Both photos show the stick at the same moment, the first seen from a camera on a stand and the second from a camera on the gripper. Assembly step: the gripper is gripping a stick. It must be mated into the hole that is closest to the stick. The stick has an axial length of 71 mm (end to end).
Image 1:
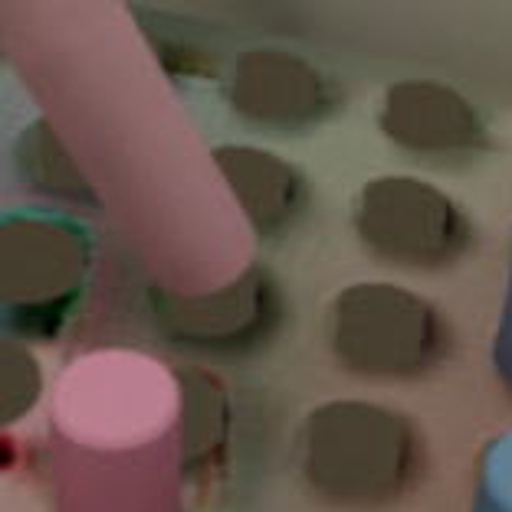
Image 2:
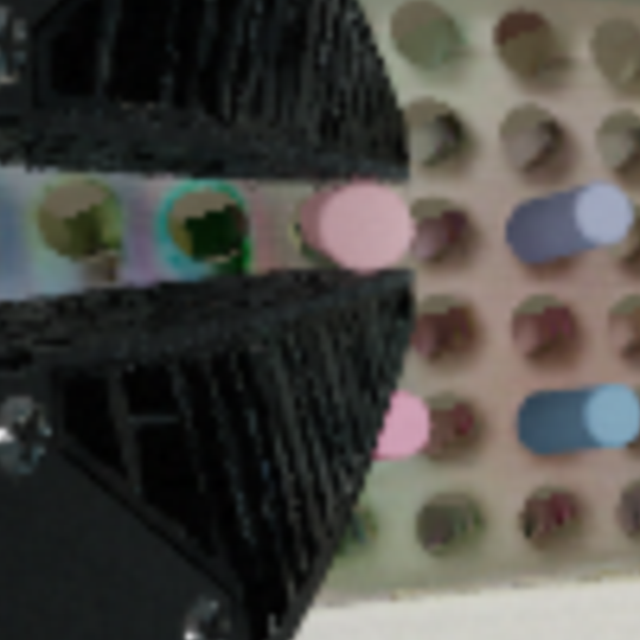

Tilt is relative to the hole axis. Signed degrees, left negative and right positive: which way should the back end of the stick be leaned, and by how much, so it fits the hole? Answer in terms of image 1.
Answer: +21°
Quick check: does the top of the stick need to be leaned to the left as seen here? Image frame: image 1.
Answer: No.
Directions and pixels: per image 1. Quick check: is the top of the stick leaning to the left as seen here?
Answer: Yes.
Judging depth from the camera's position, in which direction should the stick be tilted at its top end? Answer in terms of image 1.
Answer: Away from the camera's position
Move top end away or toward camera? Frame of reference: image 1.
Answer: away
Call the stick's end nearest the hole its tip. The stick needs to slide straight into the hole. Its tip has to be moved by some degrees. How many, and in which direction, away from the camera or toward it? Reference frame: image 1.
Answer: 3 degrees, toward the camera.
